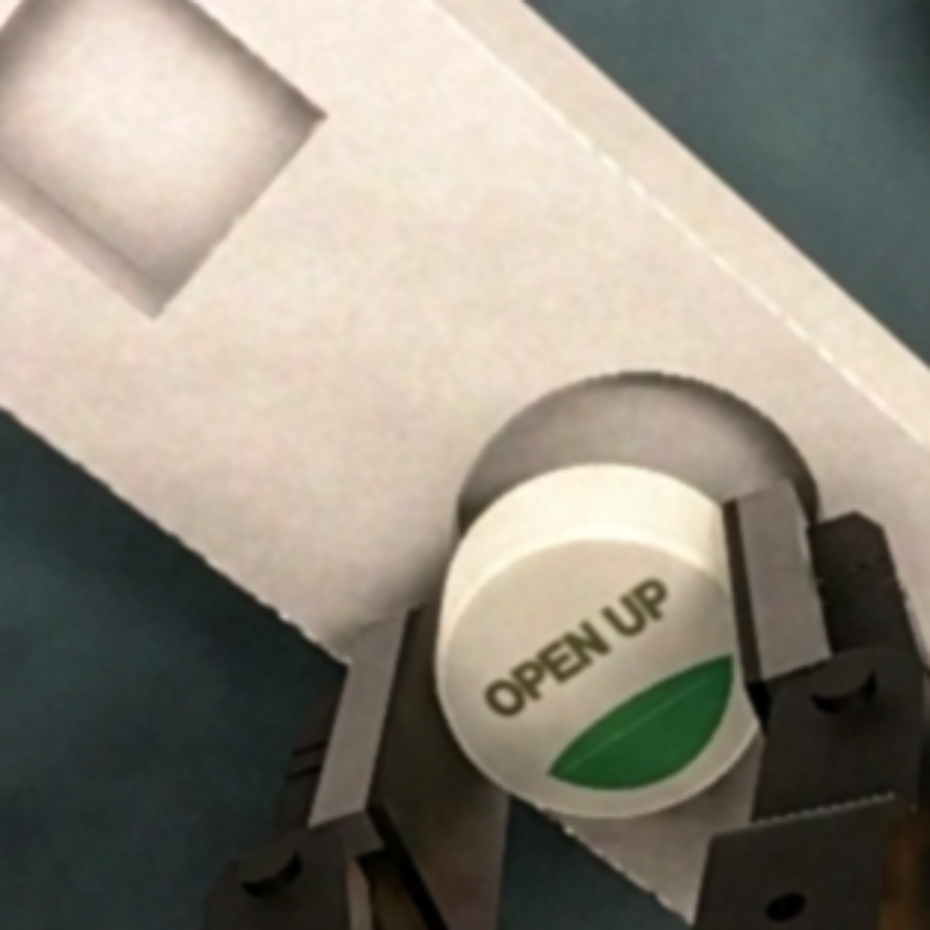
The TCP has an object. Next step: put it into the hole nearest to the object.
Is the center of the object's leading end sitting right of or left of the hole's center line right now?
left
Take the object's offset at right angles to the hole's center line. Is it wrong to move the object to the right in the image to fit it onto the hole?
No
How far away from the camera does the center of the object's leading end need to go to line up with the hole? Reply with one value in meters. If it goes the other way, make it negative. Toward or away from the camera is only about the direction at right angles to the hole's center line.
-0.005
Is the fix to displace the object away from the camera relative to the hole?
No
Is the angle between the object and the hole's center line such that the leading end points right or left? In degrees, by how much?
1° right
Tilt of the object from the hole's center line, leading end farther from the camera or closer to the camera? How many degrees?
0°
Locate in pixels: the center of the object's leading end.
[605, 611]
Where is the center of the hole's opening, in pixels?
[638, 547]
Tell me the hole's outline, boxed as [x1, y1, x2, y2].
[452, 372, 826, 708]
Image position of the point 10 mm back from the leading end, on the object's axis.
[603, 660]
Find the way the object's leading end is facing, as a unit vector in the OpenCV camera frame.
[0.02, -0.44, 0.90]
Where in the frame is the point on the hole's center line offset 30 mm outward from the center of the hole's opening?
[643, 703]
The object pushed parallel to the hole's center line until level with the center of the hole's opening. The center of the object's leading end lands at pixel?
[605, 595]
